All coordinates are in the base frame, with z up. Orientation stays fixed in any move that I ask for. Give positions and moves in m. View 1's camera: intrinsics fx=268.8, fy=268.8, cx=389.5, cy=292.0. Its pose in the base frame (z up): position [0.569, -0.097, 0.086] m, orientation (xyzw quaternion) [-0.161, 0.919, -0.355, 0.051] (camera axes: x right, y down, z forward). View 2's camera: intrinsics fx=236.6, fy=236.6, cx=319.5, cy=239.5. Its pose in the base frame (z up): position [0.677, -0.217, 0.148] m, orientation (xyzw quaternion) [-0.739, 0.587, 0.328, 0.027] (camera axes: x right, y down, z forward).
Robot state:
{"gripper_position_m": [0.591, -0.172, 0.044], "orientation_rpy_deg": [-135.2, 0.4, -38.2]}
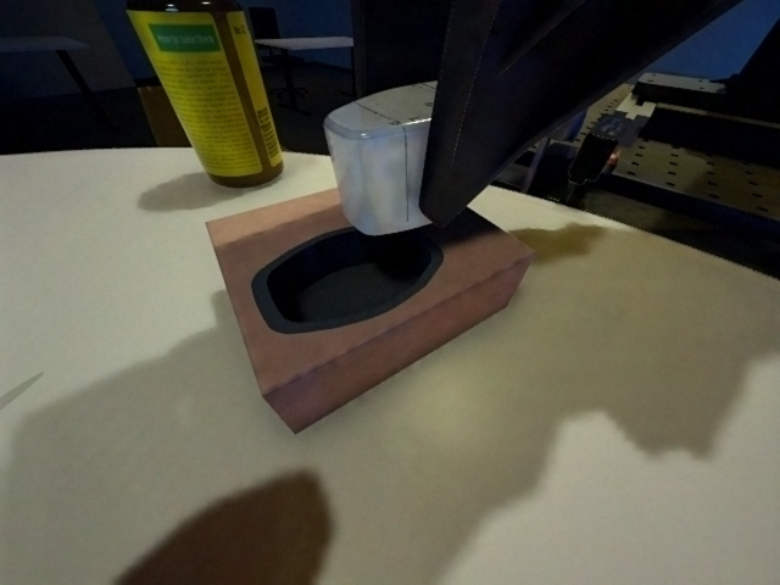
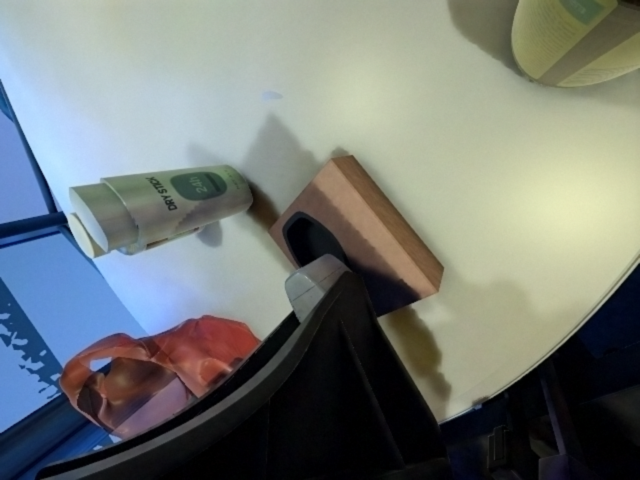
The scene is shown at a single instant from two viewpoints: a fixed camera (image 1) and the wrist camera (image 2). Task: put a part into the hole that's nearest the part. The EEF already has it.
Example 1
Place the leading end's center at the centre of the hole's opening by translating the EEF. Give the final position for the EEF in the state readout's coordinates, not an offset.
[0.601, -0.146, 0.032]
